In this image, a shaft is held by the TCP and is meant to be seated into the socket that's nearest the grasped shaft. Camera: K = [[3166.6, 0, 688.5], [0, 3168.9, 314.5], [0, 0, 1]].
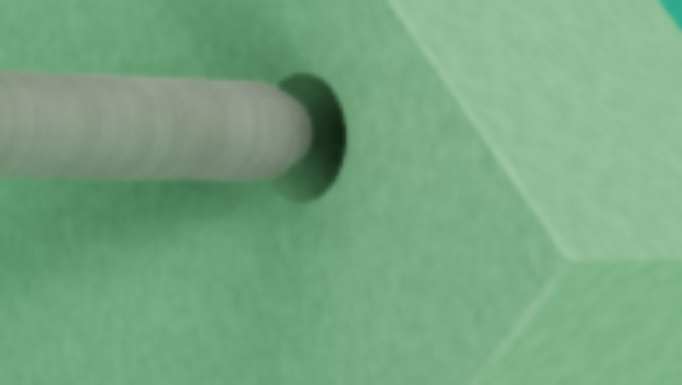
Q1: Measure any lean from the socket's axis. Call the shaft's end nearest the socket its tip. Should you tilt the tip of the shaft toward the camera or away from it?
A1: toward
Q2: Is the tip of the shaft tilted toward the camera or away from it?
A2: away
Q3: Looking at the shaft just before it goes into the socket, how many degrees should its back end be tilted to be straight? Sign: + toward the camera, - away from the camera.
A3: -9.2°
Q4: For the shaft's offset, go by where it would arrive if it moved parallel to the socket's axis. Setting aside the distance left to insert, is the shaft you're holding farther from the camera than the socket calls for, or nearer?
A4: Nearer
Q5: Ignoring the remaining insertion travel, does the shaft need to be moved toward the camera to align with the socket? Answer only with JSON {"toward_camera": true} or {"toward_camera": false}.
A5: {"toward_camera": false}
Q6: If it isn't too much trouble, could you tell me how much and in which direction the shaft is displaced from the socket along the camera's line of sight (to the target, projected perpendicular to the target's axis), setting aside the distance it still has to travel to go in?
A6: 0.6 mm toward the camera
